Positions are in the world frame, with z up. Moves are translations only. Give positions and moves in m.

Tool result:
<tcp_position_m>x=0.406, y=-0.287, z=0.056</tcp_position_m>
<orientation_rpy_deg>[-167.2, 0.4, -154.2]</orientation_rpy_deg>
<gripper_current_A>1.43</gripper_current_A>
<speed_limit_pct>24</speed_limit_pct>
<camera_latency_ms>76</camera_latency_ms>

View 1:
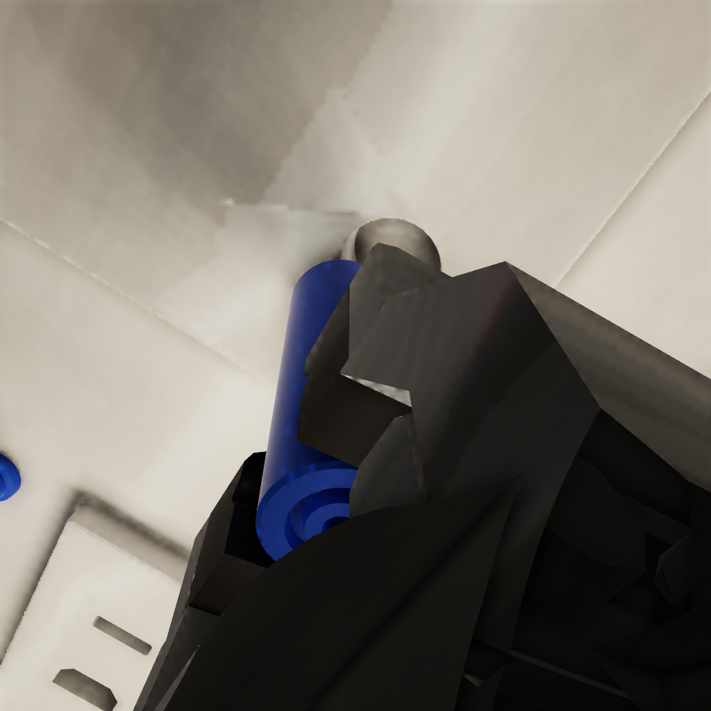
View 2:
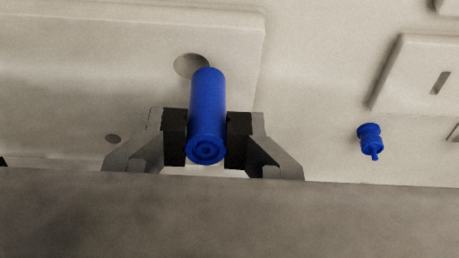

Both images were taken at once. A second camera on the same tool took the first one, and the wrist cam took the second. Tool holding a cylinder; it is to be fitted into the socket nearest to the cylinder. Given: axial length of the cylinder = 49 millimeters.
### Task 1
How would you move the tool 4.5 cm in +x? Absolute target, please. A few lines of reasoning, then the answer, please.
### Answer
Now at x=0.406, y=-0.287, z=0.056
Move by x=0.045, y=0.000, z=0.000
x: 0.406 + 0.045 = 0.451
y: -0.287 + 0.000 = -0.287
z: 0.056 + 0.000 = 0.056
Final answer: x=0.451, y=-0.287, z=0.056
